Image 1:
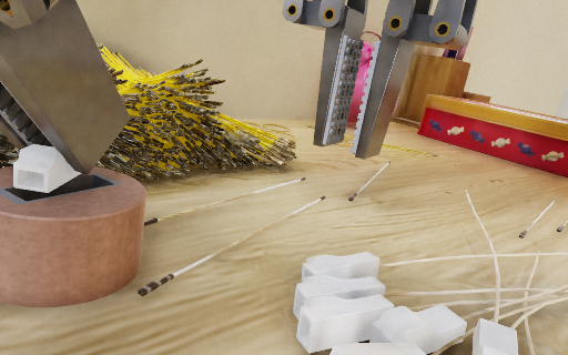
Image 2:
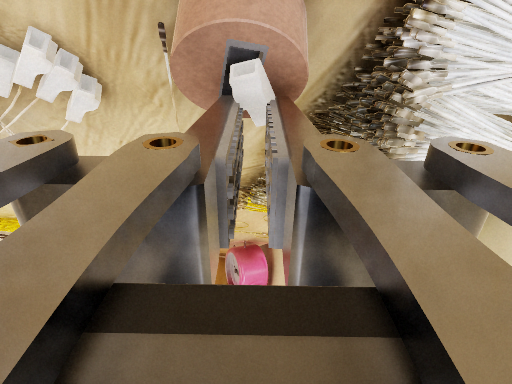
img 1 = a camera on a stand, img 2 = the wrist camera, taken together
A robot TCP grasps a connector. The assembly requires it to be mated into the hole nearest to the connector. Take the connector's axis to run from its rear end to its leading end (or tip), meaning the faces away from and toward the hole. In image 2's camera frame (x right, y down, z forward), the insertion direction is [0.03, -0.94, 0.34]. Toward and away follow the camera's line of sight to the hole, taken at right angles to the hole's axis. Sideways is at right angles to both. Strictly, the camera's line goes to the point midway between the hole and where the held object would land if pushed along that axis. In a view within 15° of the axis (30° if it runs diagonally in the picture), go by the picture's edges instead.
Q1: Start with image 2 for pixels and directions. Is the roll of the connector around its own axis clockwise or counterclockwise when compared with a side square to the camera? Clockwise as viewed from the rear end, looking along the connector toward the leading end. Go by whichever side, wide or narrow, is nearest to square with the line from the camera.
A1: Counterclockwise

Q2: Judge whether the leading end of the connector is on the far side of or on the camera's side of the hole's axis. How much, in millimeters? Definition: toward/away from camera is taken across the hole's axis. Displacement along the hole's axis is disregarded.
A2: Far side, 3.0 mm

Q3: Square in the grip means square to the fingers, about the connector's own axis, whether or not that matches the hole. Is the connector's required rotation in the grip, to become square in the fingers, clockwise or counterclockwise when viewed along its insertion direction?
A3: Clockwise

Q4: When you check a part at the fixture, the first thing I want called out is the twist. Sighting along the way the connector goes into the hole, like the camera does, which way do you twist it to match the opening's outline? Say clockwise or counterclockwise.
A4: clockwise

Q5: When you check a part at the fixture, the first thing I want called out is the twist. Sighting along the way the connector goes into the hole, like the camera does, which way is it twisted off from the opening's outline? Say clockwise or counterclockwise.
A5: counterclockwise

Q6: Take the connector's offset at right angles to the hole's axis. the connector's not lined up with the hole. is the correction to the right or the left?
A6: to the left

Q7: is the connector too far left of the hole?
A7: no
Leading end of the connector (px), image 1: [56, 177]
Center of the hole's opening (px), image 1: [63, 186]
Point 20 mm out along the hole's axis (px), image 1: [66, 119]
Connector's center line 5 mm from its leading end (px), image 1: [56, 161]
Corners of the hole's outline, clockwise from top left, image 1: [3, 189], [93, 174], [115, 184], [26, 201]
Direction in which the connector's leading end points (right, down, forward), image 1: [-0.16, 0.95, 0.28]
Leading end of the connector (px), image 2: [257, 88]
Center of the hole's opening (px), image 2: [239, 80]
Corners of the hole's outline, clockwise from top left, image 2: [229, 45], [264, 52], [247, 106], [220, 102]
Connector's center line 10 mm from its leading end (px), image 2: [257, 112]
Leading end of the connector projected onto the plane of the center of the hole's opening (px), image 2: [257, 87]
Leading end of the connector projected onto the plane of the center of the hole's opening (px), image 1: [56, 178]

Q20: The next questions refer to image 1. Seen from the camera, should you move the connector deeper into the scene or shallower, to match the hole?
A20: Shallower

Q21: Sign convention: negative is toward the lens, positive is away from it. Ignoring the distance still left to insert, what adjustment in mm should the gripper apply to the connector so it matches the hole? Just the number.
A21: -6.7
